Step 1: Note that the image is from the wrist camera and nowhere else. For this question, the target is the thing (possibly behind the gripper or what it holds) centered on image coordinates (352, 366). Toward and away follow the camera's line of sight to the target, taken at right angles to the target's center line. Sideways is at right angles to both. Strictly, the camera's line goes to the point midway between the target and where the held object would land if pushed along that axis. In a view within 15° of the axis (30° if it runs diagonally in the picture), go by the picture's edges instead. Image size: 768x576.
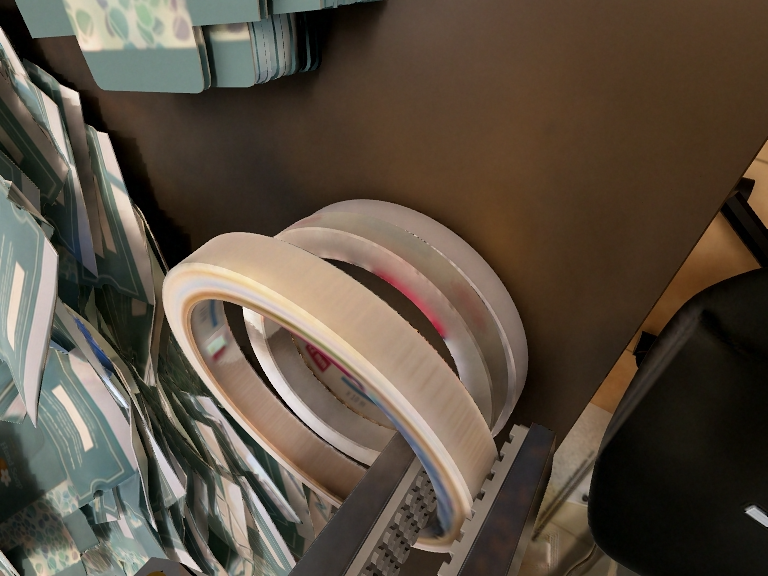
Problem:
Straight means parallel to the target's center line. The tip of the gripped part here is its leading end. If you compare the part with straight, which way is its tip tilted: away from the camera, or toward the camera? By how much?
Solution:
Toward the camera, 11 degrees
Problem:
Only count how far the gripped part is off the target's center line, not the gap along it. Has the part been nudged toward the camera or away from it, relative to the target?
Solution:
Toward it
